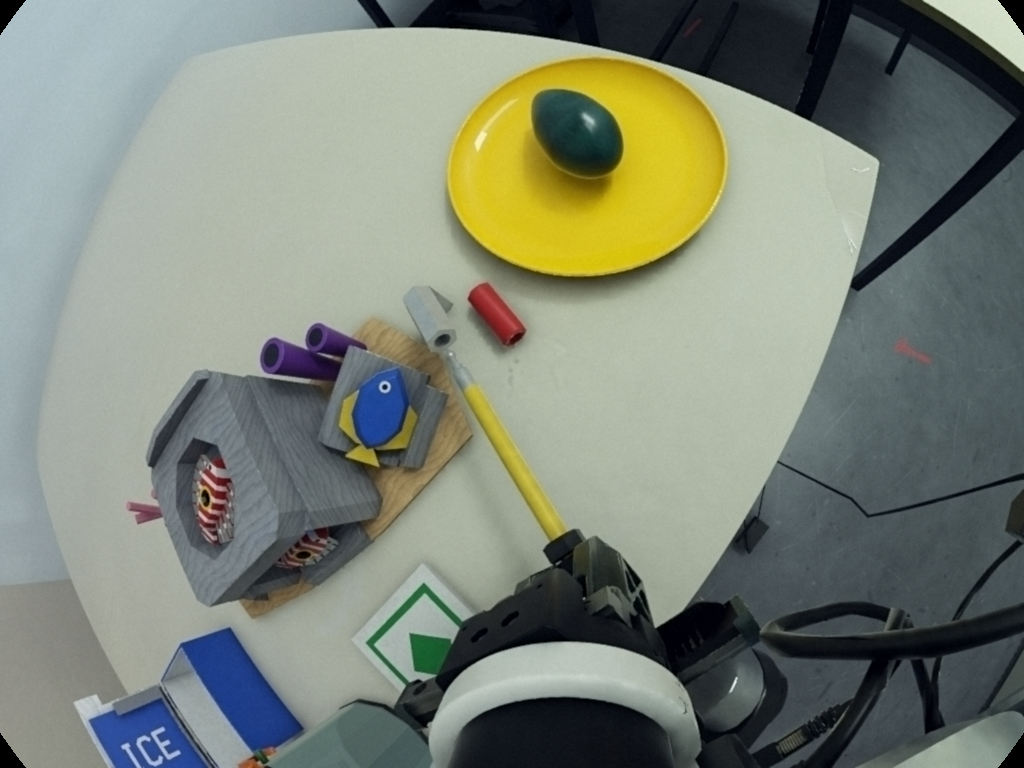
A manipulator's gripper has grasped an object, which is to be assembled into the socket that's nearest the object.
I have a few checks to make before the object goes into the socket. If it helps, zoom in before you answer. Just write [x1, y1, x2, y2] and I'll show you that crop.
[400, 320, 500, 420]
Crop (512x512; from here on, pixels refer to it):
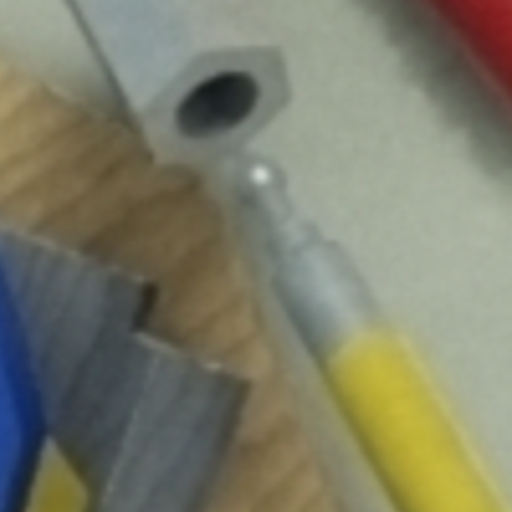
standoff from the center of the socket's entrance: 9.2 mm
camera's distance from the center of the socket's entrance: 24.8 cm
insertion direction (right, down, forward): [-0.49, -0.74, 0.47]
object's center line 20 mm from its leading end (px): (320, 287)
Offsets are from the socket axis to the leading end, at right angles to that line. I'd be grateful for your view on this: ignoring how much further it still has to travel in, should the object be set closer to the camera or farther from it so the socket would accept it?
farther
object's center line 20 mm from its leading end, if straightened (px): (320, 286)
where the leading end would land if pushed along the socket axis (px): (209, 96)
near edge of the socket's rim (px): (202, 80)
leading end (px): (243, 153)
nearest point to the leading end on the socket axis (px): (250, 162)
